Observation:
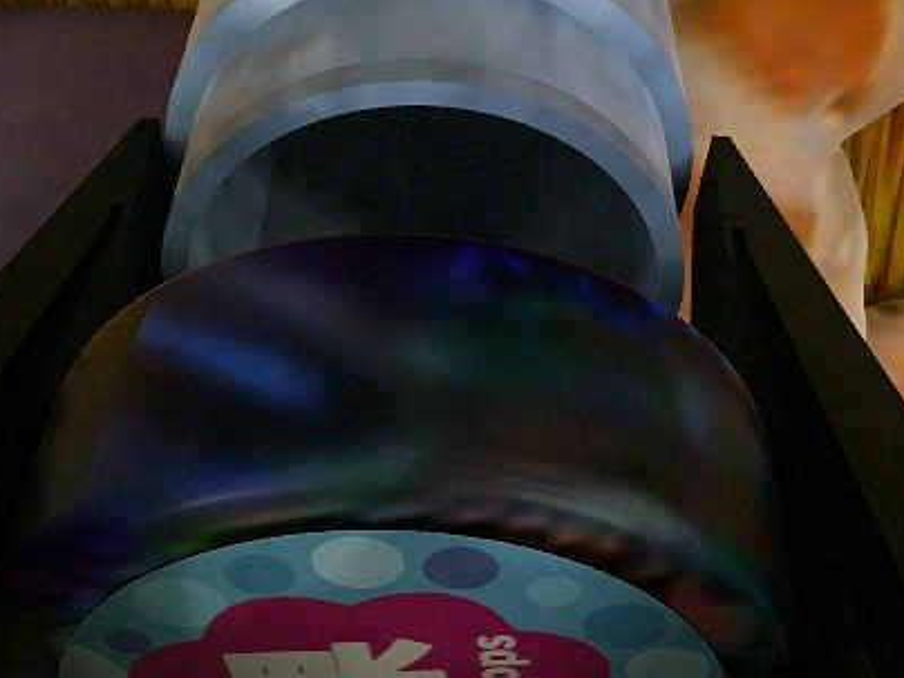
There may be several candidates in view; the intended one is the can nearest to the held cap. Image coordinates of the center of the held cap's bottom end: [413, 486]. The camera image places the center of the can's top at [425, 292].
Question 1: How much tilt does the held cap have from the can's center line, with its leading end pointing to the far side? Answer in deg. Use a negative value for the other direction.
0.0
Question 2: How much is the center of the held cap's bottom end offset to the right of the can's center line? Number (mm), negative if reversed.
0
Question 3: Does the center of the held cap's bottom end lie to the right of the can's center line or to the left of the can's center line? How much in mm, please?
0 mm
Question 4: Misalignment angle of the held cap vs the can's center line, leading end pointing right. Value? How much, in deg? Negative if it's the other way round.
0.9
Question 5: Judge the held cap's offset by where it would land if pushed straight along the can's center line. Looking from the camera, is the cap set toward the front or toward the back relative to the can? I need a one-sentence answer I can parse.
It is set toward the back.
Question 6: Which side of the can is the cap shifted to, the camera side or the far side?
The far side, 4 mm.
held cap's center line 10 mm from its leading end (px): [404, 613]
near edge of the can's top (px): [436, 78]
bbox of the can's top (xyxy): [159, 80, 686, 452]
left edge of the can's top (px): [159, 279]
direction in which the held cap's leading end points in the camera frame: [0.00, -0.68, 0.73]
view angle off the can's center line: 45.3 degrees
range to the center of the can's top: 9.9 cm
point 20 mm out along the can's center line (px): [414, 508]
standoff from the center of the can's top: 16 mm
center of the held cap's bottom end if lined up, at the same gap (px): [417, 454]
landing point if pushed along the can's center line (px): [422, 325]
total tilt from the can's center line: 0.9 degrees
